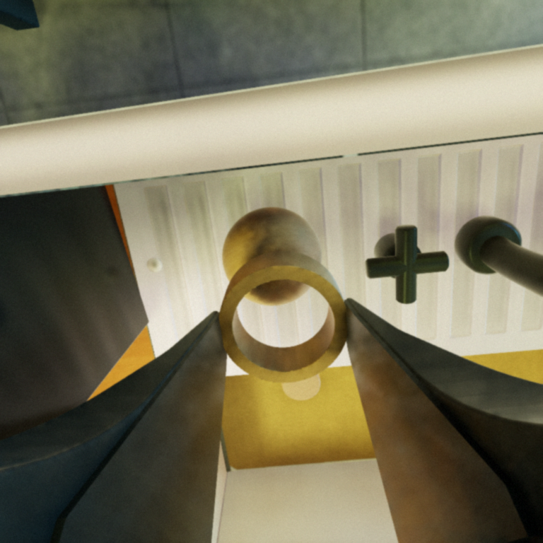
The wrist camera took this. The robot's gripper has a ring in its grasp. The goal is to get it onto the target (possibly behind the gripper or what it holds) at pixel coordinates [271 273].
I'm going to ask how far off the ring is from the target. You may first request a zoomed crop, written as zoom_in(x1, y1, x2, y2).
zoom_in(200, 210, 360, 370)
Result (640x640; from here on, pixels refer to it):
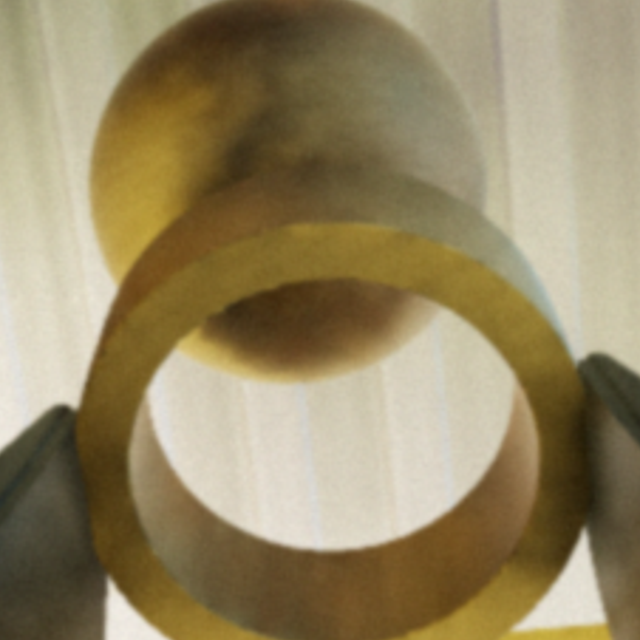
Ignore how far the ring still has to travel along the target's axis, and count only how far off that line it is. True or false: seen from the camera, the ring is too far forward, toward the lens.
False
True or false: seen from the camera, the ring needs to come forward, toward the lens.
True
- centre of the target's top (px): (284, 252)
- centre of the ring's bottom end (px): (330, 389)
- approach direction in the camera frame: [0.01, -0.33, 0.94]
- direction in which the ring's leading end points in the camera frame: [0.01, -0.33, 0.94]
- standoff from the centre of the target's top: 10 mm
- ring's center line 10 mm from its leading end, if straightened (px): (332, 440)
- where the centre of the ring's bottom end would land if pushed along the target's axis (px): (329, 345)
